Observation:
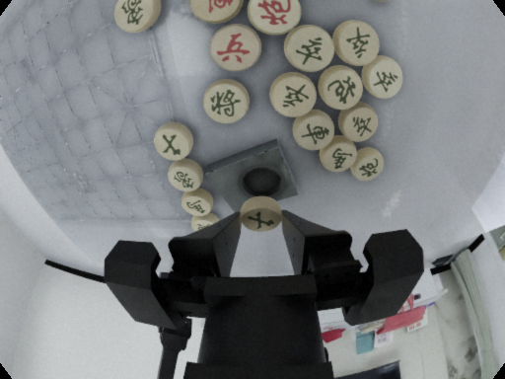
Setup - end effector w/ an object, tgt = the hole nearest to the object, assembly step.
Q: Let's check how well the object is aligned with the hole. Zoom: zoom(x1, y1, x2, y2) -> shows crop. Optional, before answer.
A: zoom(200, 150, 300, 250)
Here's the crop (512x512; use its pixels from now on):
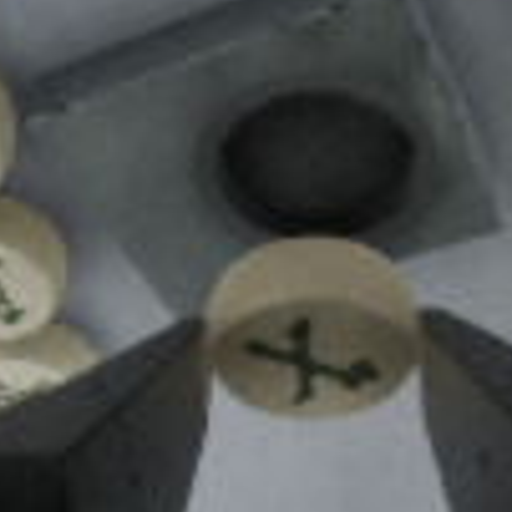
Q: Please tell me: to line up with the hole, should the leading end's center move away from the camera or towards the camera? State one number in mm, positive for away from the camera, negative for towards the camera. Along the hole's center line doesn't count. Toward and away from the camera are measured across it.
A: -5.2
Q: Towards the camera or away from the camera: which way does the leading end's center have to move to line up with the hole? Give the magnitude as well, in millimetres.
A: towards, 5.2 mm
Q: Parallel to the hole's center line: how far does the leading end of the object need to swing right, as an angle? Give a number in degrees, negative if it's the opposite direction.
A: +1
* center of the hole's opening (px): (316, 171)
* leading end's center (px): (312, 303)
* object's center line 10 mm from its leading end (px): (312, 348)
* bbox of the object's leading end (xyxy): [211, 233, 411, 364]
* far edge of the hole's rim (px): (317, 242)
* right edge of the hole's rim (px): (418, 170)
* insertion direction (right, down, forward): [0.03, -0.69, 0.72]
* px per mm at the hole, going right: 5.3
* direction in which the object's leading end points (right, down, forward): [0.02, -0.70, 0.72]
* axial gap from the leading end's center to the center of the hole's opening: 28.6 mm
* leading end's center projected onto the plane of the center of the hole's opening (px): (311, 191)
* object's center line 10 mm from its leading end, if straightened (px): (312, 347)
